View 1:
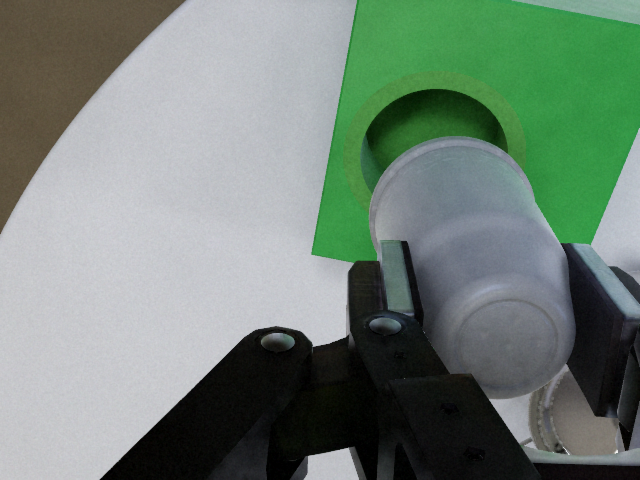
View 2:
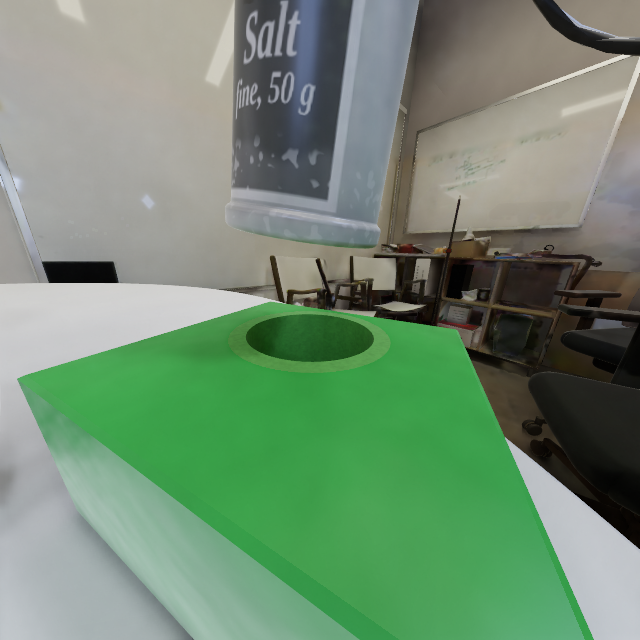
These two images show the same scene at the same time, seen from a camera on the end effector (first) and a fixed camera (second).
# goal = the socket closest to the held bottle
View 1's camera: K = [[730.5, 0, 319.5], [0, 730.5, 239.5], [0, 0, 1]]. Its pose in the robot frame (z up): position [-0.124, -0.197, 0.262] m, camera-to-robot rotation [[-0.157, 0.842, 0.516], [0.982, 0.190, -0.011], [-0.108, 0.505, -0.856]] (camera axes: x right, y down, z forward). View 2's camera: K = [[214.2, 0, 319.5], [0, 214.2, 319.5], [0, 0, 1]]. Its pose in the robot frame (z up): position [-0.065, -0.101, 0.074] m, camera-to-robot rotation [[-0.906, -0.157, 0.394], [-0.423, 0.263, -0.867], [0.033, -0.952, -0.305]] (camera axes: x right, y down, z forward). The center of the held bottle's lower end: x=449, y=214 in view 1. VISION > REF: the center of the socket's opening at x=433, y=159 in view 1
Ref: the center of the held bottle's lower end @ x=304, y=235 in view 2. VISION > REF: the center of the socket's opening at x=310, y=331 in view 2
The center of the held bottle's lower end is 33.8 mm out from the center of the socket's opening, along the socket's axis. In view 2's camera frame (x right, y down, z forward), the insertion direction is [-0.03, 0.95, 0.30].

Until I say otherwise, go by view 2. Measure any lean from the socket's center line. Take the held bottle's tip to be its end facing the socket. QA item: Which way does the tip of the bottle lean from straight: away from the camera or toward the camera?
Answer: The tip leans 8° away from the camera.
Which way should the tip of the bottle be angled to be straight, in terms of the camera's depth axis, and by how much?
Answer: Toward the camera, 8°
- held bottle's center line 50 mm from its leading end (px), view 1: x=484, y=294
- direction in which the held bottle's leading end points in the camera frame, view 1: [0.01, -0.38, 0.92]
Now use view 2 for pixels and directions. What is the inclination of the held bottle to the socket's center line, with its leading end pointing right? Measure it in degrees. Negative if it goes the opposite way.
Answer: -6
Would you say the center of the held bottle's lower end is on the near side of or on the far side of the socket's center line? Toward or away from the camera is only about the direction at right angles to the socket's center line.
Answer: near side
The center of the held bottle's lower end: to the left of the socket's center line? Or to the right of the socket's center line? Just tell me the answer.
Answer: left
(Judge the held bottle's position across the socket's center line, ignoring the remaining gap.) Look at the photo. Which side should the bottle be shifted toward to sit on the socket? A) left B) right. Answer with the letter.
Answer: B
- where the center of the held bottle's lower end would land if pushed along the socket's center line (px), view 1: x=445, y=164
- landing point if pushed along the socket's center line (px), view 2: x=303, y=334
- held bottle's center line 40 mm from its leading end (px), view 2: x=323, y=57
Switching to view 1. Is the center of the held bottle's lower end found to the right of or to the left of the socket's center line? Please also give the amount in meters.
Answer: right, 0.0036 m
